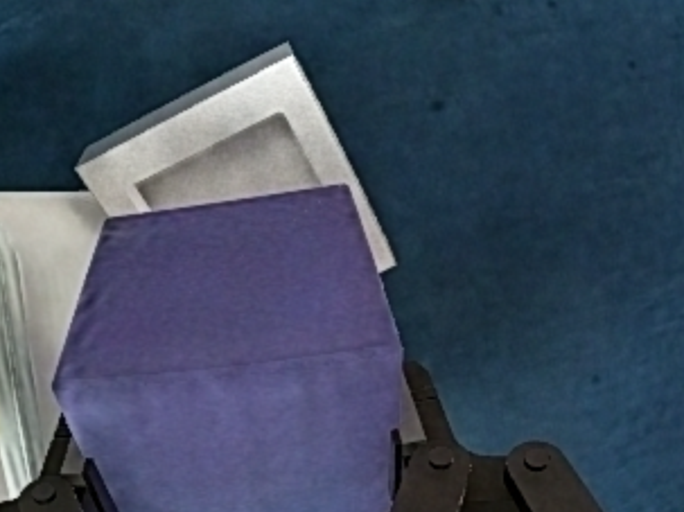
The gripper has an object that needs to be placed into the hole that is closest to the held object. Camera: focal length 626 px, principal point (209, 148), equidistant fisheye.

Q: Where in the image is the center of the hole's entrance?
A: (244, 223)
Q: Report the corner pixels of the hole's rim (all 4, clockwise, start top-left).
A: (124, 189), (282, 109), (357, 253), (212, 316)
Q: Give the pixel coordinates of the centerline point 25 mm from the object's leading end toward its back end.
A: (245, 354)
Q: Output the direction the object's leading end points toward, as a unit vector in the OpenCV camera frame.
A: [0.03, -0.40, 0.92]
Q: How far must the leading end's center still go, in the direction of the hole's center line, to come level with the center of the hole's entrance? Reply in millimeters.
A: 68.7 mm
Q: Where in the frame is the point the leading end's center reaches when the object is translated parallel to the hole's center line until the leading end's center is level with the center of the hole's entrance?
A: (239, 197)
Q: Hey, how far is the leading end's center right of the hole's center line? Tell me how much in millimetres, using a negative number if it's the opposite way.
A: -1.4
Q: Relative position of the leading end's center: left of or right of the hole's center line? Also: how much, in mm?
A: 1.4 mm left
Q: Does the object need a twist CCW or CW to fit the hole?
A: It needs a 19° twist CCW.
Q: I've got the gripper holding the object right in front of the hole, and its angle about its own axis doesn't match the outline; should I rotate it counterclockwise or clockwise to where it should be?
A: Rotate it 19° counterclockwise.
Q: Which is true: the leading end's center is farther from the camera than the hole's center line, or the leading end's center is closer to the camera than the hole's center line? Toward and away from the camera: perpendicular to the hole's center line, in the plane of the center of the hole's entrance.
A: closer
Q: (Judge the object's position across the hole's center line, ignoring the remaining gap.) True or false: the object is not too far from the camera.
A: True
